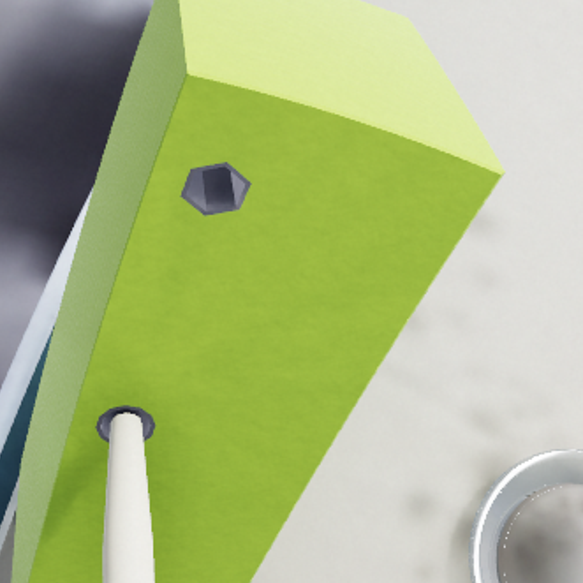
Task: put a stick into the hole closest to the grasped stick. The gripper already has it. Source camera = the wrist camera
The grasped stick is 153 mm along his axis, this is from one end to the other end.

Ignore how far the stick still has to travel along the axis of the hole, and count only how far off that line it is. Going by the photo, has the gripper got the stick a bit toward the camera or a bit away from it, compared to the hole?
A bit toward the camera, 4 mm.
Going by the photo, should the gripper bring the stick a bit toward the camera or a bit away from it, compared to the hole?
A bit away from the camera, 4 mm.
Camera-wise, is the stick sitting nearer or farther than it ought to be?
nearer
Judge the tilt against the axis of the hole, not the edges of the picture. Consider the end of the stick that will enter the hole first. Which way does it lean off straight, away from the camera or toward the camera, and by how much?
Toward the camera, 5°
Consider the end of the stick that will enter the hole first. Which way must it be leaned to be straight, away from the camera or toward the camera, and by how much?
Away from the camera, 5°
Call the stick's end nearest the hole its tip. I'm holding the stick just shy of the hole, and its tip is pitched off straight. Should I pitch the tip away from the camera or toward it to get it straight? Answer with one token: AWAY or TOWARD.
AWAY
